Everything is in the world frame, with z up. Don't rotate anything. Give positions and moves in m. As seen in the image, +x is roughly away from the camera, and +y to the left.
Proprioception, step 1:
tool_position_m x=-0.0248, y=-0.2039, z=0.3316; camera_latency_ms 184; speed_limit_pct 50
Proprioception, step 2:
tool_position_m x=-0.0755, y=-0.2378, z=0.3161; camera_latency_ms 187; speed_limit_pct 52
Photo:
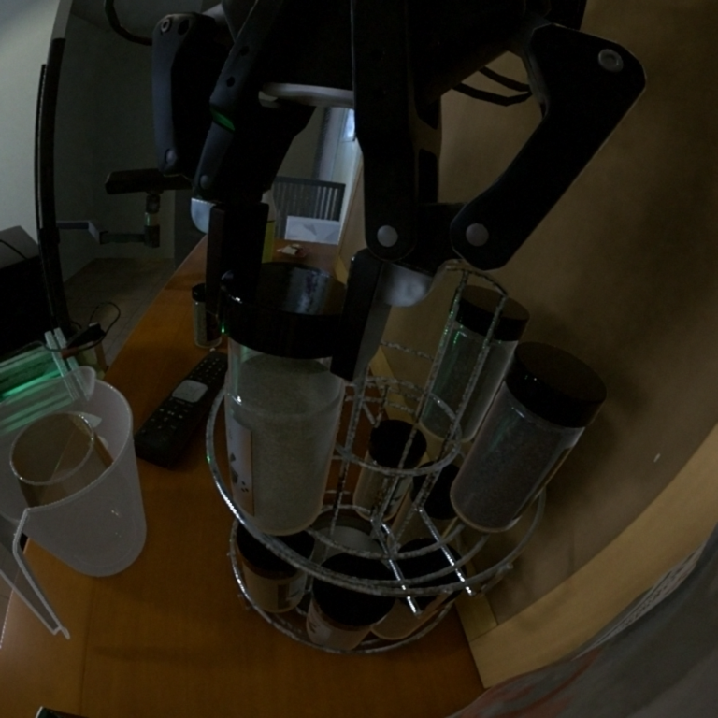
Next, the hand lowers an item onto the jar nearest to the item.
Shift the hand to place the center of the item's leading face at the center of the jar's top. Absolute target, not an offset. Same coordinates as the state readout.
x=-0.0772, y=-0.2392, z=0.2967
